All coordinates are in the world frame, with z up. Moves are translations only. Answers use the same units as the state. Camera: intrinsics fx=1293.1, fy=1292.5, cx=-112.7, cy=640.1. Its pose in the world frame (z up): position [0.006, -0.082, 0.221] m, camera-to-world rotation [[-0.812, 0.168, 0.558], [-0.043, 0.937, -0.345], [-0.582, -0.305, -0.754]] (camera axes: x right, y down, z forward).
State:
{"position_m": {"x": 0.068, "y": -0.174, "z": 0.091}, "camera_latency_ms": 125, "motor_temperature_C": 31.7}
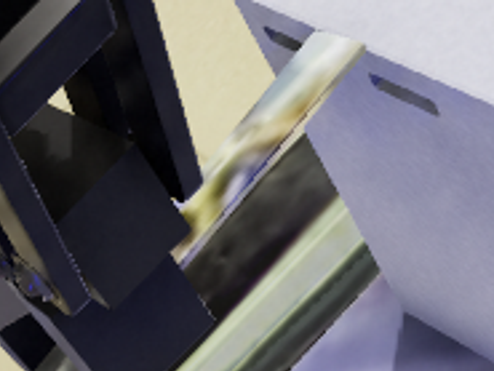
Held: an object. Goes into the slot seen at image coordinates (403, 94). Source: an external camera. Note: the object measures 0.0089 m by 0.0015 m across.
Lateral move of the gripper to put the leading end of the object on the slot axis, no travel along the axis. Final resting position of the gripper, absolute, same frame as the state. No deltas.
{"x": 0.065, "y": -0.170, "z": 0.082}
